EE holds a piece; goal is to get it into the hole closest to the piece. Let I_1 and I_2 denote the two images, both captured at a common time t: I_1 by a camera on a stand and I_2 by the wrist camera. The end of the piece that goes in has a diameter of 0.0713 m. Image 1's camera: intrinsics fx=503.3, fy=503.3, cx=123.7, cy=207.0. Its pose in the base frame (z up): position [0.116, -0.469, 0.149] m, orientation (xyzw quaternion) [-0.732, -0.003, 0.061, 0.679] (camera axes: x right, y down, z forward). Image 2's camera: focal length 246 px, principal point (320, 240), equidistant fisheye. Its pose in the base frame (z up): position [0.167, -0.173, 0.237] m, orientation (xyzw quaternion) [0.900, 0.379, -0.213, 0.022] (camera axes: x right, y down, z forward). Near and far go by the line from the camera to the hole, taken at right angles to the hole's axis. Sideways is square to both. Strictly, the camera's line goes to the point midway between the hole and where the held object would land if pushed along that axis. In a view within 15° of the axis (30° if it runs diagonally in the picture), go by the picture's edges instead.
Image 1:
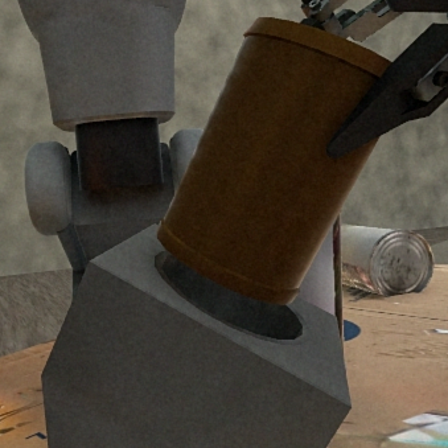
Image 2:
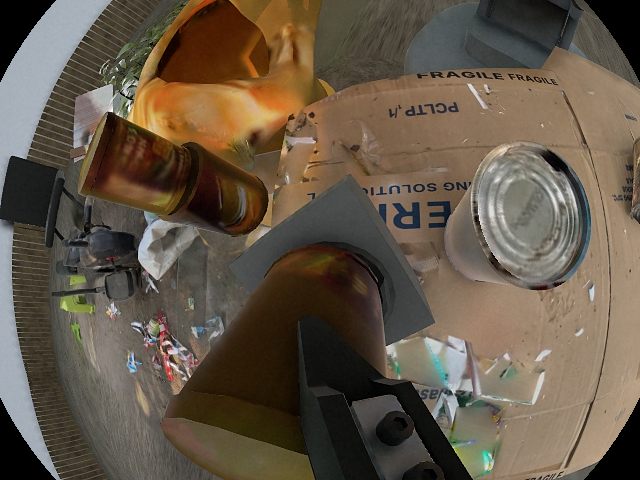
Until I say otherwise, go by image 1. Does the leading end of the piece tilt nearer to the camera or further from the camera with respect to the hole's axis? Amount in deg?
nearer, 1 degree
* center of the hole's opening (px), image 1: (231, 292)
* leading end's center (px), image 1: (222, 264)
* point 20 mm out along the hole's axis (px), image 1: (249, 256)
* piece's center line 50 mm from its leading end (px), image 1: (269, 170)
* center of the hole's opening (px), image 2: (333, 299)
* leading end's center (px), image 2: (322, 298)
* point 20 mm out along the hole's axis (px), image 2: (329, 317)
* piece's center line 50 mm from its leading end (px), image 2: (305, 357)
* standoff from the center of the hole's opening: 11 mm
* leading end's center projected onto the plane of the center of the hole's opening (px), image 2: (324, 289)
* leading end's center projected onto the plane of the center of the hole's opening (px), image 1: (213, 283)
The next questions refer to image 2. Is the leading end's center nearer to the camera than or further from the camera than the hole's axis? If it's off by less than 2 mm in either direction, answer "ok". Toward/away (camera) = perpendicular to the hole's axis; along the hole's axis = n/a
nearer
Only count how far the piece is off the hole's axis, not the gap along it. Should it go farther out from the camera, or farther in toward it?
Farther out from the camera, 6 mm.
